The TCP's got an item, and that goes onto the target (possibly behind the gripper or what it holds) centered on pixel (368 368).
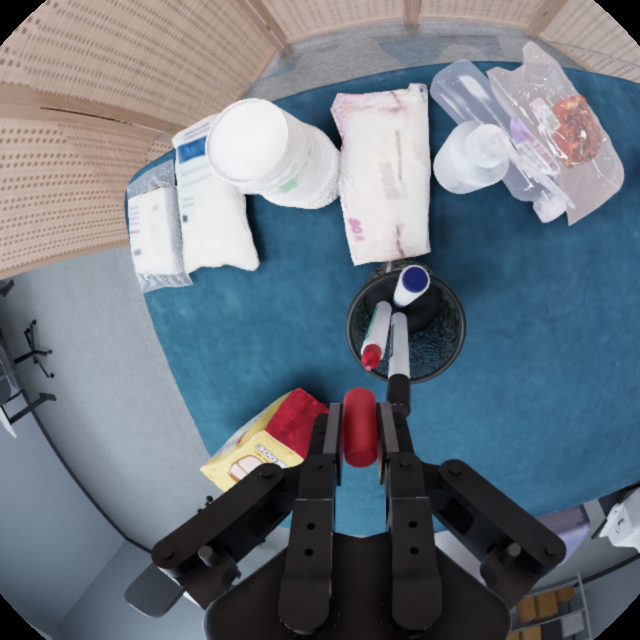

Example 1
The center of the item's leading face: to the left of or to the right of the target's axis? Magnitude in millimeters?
1 mm left

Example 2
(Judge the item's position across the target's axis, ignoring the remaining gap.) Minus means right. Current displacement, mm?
1 mm

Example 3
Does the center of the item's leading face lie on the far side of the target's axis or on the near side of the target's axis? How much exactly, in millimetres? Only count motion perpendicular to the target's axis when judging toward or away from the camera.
6 mm to the far side

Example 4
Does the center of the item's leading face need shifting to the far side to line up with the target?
no

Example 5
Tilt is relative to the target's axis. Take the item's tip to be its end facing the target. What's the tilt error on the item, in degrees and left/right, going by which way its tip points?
8° left

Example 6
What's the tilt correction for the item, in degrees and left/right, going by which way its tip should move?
8° right

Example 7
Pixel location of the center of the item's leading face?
x=359, y=400

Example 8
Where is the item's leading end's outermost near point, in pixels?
x=362, y=387

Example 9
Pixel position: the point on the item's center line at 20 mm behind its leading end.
x=360, y=423

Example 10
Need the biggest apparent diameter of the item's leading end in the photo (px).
32

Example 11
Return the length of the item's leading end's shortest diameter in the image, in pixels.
25

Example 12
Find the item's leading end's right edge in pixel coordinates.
x=375, y=402

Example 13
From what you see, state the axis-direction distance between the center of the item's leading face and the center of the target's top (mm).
28

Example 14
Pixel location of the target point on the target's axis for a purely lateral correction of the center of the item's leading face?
x=363, y=392

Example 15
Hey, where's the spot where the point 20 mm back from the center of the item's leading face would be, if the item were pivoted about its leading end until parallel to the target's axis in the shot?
x=354, y=423

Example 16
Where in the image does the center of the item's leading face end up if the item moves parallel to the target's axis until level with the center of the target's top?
x=365, y=375
